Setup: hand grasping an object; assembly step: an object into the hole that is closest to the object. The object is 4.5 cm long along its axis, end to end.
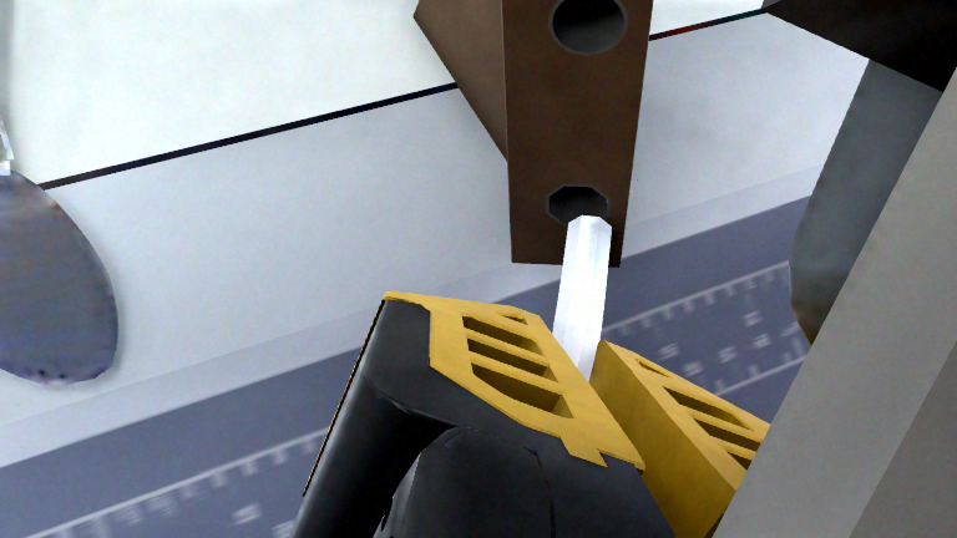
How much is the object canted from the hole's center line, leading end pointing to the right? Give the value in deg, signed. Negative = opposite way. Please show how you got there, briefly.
Leading end at (590, 230)
20 mm back along its center line: (575, 319)
If it were straight, that would be at (588, 320)
The difference has a component of 13.0 px to the left
At about 5.99 px/mm, that's 13.0 / 5.99 = 2.2 mm
Its rear end leans asin(2.2 / 20) = 6° that way, so its leading end points to the right
Answer: 6
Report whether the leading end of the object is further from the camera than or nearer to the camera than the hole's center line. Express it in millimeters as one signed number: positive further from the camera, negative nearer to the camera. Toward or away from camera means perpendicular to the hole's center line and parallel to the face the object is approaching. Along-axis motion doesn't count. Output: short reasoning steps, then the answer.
Leading end at (590, 230), hole at (577, 206)
Gap along the axis ≈ 4.1 mm
Pushed straight in, it lands at (590, 213)
Its miss has a component of 6.9 px further from the camera
Scale that way ≈ 3.63 px/mm
Offset = 6.9 / 3.63 = 1.9 mm
Answer: 1.9
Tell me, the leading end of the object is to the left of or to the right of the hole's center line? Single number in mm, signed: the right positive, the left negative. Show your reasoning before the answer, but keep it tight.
Leading end at (590, 230), hole at (577, 206)
Gap along the axis ≈ 4.1 mm
Pushed straight in, it lands at (590, 213)
Its miss has a component of 12.9 px to the right
Scale that way ≈ 5.45 px/mm
Offset = 12.9 / 5.45 = 2.4 mm
Answer: 2.4
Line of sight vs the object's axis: 50°
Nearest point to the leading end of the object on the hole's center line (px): (577, 223)
